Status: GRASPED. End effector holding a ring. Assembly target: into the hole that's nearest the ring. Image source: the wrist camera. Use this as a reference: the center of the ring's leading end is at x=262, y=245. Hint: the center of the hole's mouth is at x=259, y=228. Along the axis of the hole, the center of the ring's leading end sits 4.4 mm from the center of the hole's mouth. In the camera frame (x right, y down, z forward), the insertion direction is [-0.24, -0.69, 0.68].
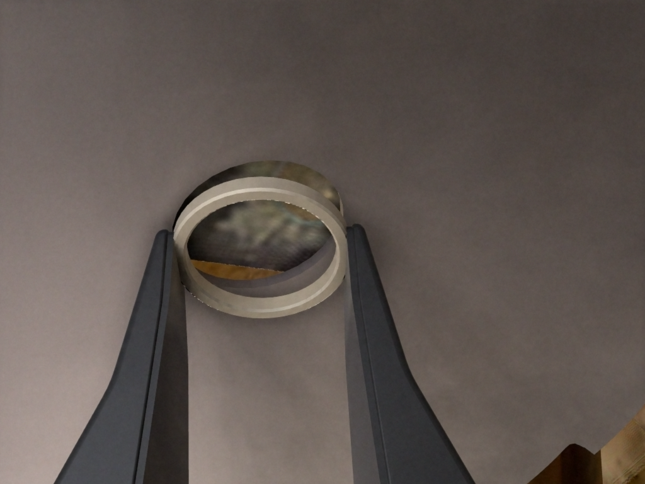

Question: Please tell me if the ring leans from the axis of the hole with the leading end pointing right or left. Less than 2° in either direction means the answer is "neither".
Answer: right
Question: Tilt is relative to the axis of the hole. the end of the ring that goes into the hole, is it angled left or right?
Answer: right
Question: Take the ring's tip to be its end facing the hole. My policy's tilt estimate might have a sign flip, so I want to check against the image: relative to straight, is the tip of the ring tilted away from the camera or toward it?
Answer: The tip is tilted away from the camera.
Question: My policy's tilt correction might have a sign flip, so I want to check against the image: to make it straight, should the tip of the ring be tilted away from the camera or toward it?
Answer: The tip should be tilted toward the camera.
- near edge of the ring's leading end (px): x=245, y=176
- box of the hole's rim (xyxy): [171, 160, 343, 287]
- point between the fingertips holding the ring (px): x=266, y=246
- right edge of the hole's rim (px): x=343, y=206
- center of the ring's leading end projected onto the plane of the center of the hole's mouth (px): x=257, y=228
